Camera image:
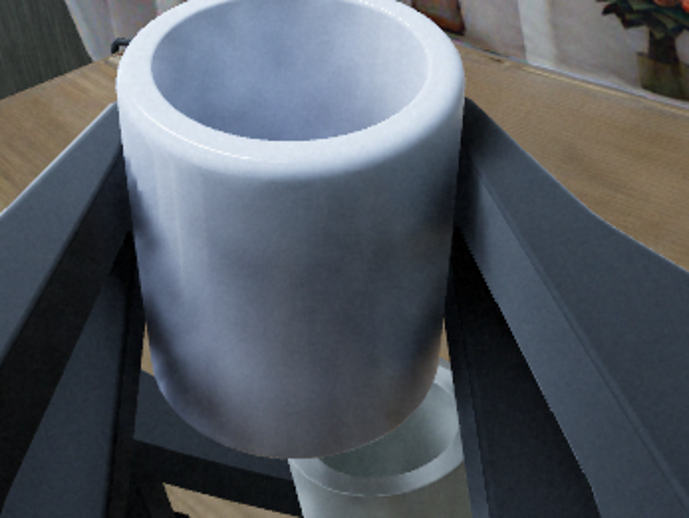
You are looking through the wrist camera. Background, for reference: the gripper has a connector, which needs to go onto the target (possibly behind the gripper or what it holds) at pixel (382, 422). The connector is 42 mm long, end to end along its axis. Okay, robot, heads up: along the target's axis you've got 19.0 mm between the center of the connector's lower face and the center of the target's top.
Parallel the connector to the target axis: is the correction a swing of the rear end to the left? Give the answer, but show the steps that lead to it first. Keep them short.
Lower end at (295, 352)
30 mm back along its center line: (291, 158)
If it were straight, that would be at (248, 142)
The difference has a component of 40.2 px to the right
At about 9.8 px/mm, that's 40.2 / 9.8 = 4.1 mm
Its rear end leans asin(4.1 / 30) = 8° that way, so its lower end points to the left
Final answer: Yes
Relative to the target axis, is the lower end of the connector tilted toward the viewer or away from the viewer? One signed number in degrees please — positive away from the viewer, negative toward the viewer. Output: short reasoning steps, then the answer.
If it were straight, the connector would be seen about 49° from end-on
It's seen about 41° from end-on
Its rear end leans 49 - 41 = 8° toward the viewer, so its lower end points away from the viewer
Final answer: 8
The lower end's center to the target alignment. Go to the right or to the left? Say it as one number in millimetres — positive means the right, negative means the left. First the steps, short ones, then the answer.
Lower end at (295, 352), target at (382, 422)
Gap along the axis ≈ 19.0 mm
Pushed straight on, it lands at (319, 455)
Its miss has a component of 68.0 px to the left
Scale that way ≈ 7.86 px/mm
Offset = 68.0 / 7.86 = 8.7 mm
Final answer: 8.7
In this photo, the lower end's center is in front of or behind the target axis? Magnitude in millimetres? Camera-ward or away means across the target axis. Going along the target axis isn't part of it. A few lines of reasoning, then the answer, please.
Lower end at (295, 352), target at (382, 422)
Gap along the axis ≈ 19.0 mm
Pushed straight on, it lands at (319, 455)
Its miss has a component of 21.1 px toward the viewer
Scale that way ≈ 5.33 px/mm
Offset = 21.1 / 5.33 = 4.0 mm
Final answer: In front, 4.0 mm
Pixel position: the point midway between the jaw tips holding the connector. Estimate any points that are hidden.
(291, 141)
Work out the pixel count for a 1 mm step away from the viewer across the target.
5.2
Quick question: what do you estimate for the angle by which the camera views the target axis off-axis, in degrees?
44 degrees
